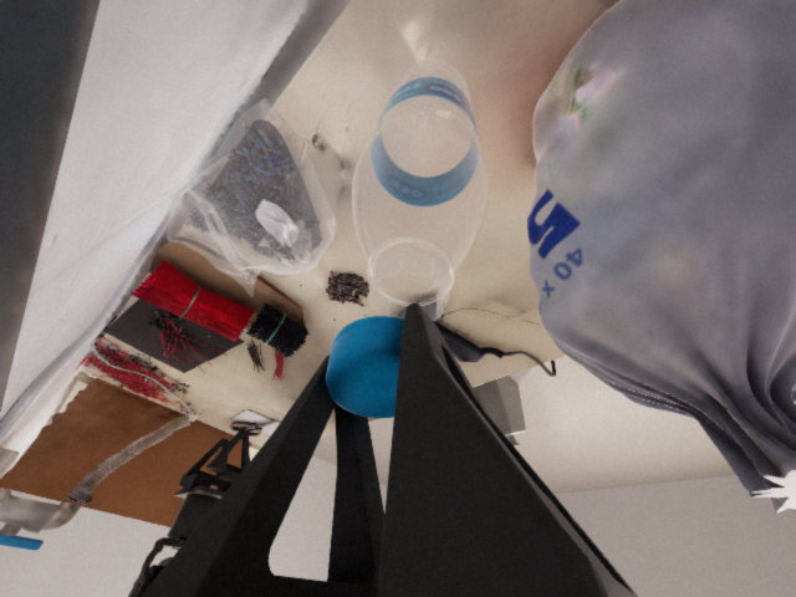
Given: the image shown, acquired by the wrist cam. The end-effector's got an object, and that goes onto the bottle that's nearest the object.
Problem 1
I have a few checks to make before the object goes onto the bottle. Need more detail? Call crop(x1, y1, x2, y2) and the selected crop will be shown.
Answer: crop(310, 230, 500, 420)
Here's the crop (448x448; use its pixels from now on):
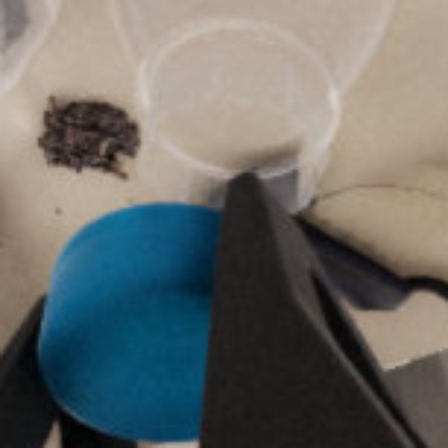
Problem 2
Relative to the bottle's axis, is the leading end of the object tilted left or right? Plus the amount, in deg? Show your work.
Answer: Leading end at (169, 290)
10 mm back along its center line: (167, 347)
If it were straight, that would be at (158, 353)
The difference has a component of 7.5 px right
At about 7.71 px/mm, that's 7.5 / 7.71 = 1.0 mm
Its rear end leans asin(1.0 / 10) = 6° that way, so its leading end points left
Answer: Left, 6°
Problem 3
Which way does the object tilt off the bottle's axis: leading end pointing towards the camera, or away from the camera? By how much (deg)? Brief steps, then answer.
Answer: If it were straight, the object would be seen about 56° from end-on
It's seen about 47° from end-on
Its rear end leans 56 - 47 = 9° towards the camera, so its leading end points away from the camera
Answer: Away, 9°
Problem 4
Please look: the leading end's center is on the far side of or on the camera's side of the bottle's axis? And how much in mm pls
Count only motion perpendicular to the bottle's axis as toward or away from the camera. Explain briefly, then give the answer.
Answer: Leading end at (169, 290), bottle at (229, 166)
Gap along the axis ≈ 12.7 mm
Pushed straight on, it lands at (181, 220)
Its miss has a component of 60.9 px away from the camera
Scale that way ≈ 4.61 px/mm
Offset = 60.9 / 4.61 = 13.2 mm
Answer: Far side, 13.2 mm
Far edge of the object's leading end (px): (162, 364)
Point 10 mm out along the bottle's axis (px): (223, 221)
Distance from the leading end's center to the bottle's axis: 14.5 mm
